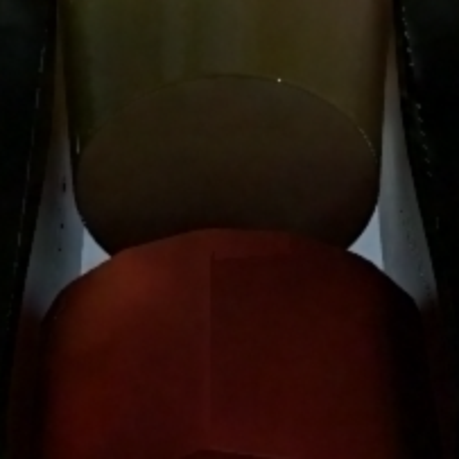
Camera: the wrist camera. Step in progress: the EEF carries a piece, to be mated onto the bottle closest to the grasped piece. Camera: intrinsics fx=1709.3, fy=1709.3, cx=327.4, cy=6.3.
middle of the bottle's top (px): [227, 190]
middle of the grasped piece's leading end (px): [232, 369]
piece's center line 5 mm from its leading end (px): [234, 439]
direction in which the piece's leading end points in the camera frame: [-0.06, -0.62, 0.78]
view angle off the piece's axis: 51°
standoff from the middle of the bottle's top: 7 mm
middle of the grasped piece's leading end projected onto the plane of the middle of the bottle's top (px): [231, 278]
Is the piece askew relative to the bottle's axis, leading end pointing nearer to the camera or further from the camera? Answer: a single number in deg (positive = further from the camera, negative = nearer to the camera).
0
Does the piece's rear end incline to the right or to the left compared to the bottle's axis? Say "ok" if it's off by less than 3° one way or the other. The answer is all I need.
ok
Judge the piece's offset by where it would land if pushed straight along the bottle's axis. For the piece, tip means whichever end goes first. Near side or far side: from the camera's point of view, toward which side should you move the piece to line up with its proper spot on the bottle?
Near side
